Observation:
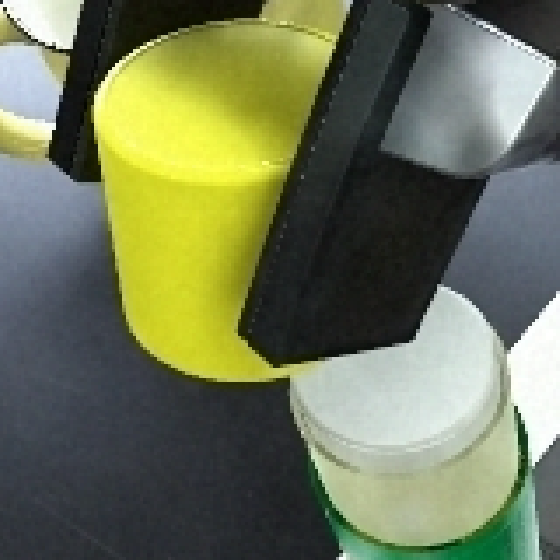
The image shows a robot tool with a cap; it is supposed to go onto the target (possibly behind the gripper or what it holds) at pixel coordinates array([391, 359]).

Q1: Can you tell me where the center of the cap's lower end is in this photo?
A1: (247, 290)

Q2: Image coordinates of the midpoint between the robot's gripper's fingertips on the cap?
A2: (215, 252)

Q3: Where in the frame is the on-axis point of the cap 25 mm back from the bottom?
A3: (235, 120)

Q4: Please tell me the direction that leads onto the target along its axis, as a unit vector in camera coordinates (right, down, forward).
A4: [0.31, 0.53, 0.78]

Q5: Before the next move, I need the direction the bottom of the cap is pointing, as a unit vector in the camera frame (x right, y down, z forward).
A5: [0.12, 0.71, 0.69]

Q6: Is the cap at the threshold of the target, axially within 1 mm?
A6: no

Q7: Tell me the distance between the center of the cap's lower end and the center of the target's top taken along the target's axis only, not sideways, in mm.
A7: 9.0 mm

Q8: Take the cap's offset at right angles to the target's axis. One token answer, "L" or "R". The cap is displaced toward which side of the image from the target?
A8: L

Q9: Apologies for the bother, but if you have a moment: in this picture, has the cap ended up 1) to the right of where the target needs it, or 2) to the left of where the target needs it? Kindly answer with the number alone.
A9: 2

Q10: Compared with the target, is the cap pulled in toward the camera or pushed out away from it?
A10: Pushed out

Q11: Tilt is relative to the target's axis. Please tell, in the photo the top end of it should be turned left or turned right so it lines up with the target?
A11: left

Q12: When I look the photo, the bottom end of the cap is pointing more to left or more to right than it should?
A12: left

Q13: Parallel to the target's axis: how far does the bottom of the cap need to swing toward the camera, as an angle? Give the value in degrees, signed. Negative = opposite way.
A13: -9

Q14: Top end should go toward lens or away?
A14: toward
